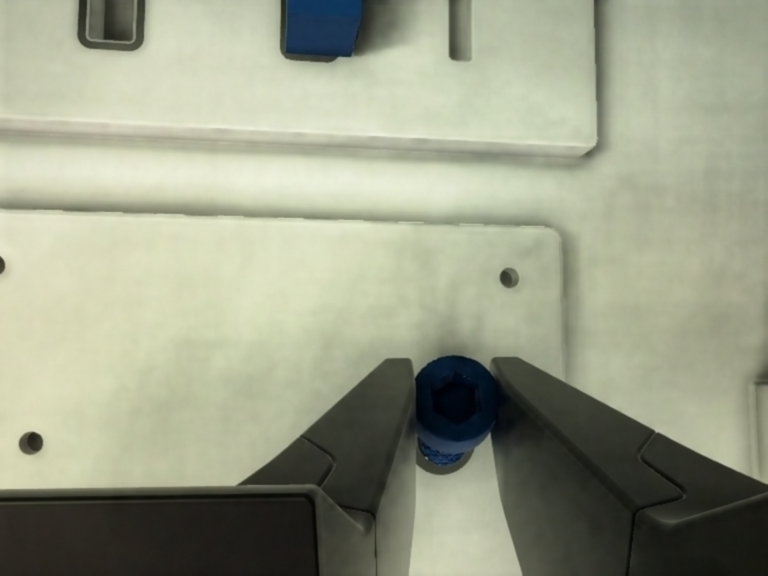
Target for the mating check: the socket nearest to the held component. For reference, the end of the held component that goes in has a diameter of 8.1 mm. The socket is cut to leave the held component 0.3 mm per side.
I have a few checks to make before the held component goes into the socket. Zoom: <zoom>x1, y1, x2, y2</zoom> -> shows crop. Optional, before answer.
<zoom>330, 360, 510, 540</zoom>
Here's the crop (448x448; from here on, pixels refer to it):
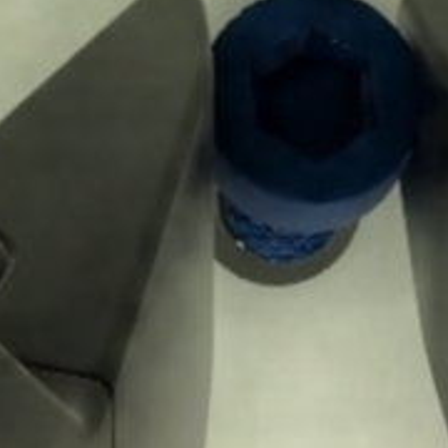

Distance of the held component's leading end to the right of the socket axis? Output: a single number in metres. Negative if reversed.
-0.0005

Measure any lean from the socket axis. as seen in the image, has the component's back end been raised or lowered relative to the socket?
it's been raised.

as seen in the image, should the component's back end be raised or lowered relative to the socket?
it should be lowered.

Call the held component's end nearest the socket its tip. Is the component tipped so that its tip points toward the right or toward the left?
Its tip points toward the right.

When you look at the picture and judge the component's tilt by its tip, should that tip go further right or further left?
The tip should go further left.

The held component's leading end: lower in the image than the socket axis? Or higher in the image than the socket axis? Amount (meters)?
Lower, 0.0002 m

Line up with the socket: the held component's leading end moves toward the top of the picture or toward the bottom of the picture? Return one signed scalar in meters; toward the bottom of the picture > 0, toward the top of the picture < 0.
-0.0002

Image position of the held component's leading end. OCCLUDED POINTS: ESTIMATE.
(281, 204)

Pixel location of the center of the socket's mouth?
(277, 196)

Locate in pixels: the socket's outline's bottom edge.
(278, 259)

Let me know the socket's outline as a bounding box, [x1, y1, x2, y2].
[217, 134, 337, 259]

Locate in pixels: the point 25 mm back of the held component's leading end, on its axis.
(308, 108)

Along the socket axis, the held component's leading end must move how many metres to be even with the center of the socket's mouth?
Hard to tell from nearly end-on: roughly 0.0000 to 0.0080 m. A side view would help.

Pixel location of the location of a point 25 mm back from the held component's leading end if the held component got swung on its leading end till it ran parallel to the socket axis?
(381, 248)

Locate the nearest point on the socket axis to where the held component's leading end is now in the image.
(288, 201)

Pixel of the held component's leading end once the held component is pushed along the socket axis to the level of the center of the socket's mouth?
(270, 199)
